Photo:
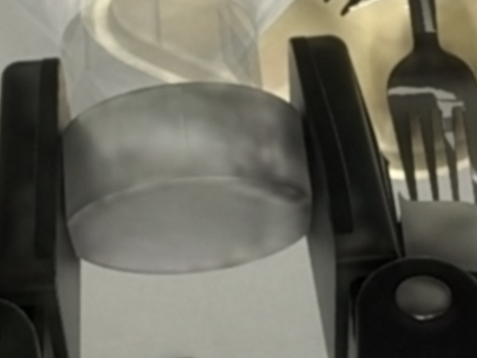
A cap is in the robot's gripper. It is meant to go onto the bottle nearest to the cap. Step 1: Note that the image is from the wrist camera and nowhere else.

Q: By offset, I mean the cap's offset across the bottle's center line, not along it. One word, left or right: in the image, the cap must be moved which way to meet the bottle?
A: left
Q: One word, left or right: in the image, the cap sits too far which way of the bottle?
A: right
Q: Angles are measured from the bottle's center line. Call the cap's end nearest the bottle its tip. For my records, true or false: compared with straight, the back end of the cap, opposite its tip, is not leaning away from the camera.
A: False
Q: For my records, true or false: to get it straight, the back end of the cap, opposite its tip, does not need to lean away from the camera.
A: True
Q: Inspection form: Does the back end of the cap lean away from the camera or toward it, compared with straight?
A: The back end leans 10.1° away from the camera.
